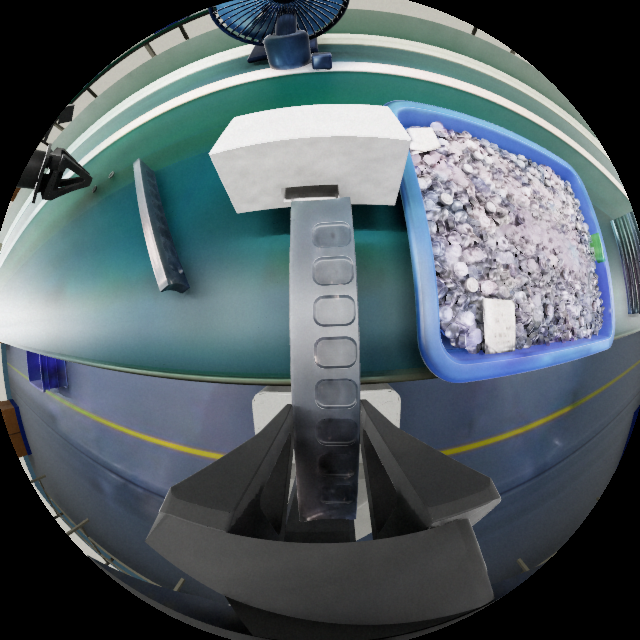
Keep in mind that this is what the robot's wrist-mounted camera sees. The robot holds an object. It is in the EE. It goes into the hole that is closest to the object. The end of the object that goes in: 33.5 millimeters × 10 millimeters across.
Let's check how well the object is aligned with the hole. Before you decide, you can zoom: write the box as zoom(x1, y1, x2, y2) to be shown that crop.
zoom(160, 80, 480, 400)
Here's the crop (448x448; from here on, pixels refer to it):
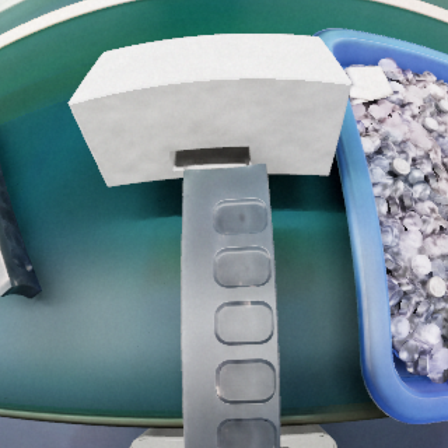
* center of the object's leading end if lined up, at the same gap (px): (210, 175)
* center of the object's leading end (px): (225, 171)

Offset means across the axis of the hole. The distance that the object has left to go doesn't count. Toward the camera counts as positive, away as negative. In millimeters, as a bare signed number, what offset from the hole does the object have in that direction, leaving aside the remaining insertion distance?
2

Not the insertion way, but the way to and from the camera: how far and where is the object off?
2 mm too close to the camera

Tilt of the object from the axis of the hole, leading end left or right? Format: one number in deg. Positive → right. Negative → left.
-1

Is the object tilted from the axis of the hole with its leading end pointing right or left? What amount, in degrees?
left, 1°

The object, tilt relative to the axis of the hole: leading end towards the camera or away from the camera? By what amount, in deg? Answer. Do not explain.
towards, 13°

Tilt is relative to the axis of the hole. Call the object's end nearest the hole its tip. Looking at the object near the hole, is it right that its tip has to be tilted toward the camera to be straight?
No
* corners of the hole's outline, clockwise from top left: (168, 151), (251, 146), (251, 166), (173, 171)
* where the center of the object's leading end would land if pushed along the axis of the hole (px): (225, 154)
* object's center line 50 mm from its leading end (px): (229, 286)
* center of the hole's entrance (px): (210, 158)
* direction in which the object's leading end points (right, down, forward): [-0.02, -0.99, 0.10]
